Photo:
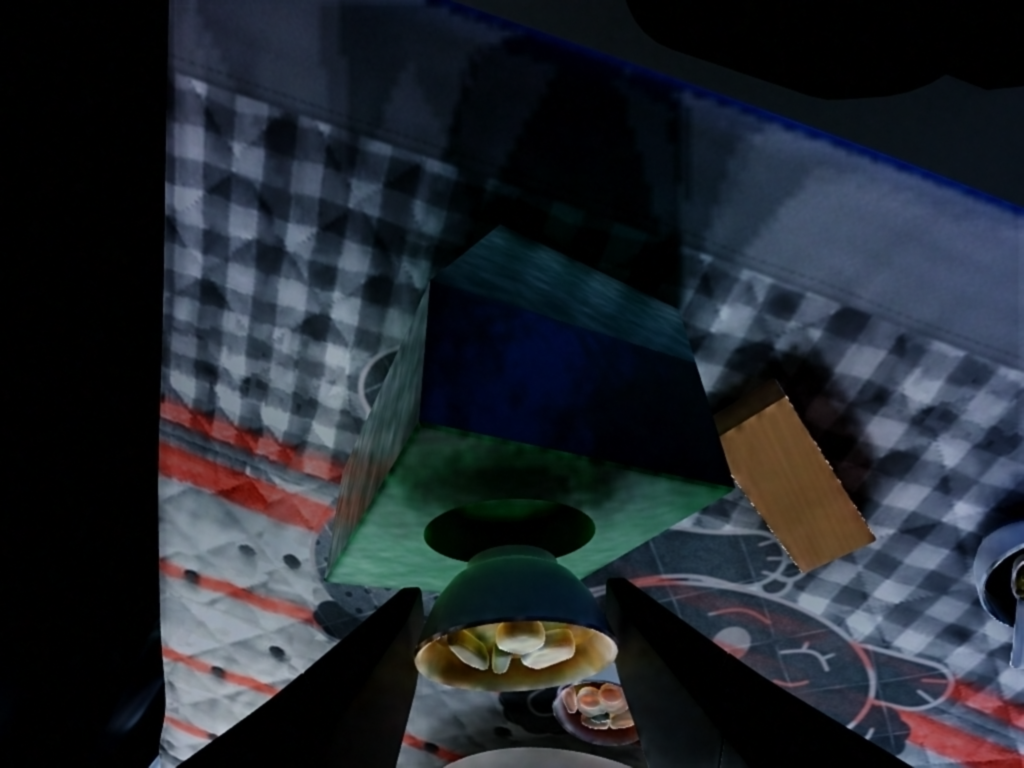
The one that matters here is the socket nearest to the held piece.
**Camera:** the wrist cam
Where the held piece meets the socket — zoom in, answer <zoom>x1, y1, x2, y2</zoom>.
<zoom>360, 430, 660, 730</zoom>
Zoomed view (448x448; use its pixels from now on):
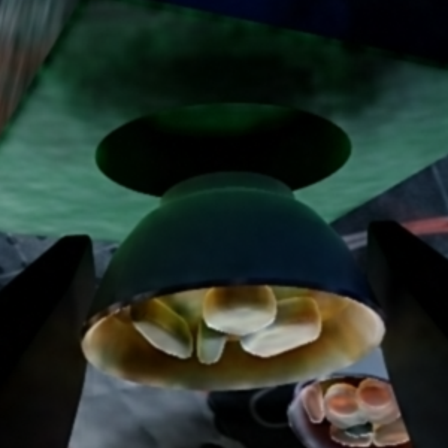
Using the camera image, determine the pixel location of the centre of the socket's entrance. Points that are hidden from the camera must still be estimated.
(223, 158)
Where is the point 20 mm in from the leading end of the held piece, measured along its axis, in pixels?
(234, 342)
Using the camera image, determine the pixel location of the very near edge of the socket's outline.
(221, 103)
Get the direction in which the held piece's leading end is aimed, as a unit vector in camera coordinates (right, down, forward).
[-0.05, -0.71, 0.70]
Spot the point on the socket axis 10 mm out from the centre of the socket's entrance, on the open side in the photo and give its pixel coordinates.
(226, 221)
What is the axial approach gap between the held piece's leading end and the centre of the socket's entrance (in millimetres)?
7.3 mm
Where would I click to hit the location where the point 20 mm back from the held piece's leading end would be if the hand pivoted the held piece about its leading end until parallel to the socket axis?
(232, 347)
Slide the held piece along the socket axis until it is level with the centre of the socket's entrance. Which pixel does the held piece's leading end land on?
(225, 159)
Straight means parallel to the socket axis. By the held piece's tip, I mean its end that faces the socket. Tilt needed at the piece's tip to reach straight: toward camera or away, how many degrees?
Toward, 8°
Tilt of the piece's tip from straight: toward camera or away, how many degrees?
Away, 8°
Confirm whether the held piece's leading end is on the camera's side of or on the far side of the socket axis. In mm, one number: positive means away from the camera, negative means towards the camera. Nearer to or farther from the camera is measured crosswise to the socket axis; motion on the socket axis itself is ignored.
0.5
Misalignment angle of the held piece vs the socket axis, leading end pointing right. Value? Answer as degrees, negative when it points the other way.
-1
